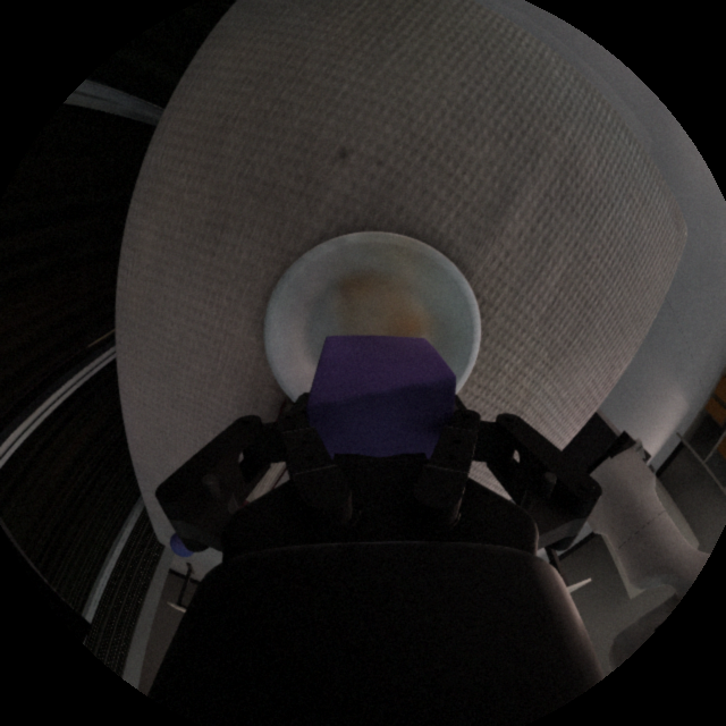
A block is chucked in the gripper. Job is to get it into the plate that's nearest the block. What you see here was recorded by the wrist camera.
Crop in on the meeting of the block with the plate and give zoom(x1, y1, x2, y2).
zoom(250, 150, 560, 460)
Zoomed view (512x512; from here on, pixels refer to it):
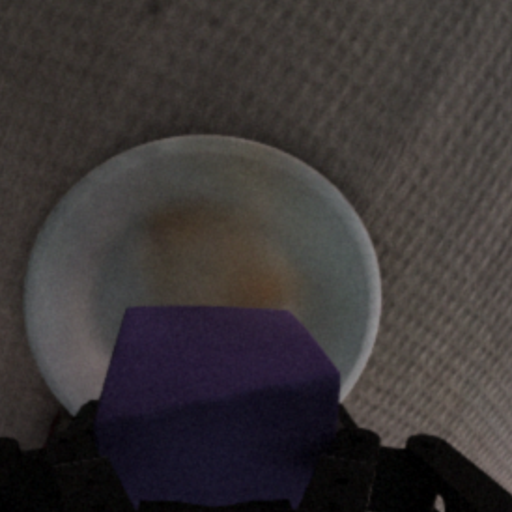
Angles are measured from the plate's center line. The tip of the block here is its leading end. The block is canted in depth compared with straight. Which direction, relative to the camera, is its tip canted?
Toward the camera
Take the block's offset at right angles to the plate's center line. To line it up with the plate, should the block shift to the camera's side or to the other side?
the camera's side
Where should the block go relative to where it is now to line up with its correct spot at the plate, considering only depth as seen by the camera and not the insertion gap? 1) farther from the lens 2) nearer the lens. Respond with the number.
2
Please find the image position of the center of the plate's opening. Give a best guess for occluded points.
(199, 328)
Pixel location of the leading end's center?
(205, 379)
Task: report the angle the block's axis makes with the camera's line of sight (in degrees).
35°
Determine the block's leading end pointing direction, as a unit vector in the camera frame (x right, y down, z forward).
[0.01, -0.52, 0.85]
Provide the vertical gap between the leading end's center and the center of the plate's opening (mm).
28.7 mm
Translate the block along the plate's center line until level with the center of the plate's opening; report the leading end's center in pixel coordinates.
(203, 347)
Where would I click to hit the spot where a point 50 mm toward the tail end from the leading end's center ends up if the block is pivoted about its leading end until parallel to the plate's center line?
(210, 460)
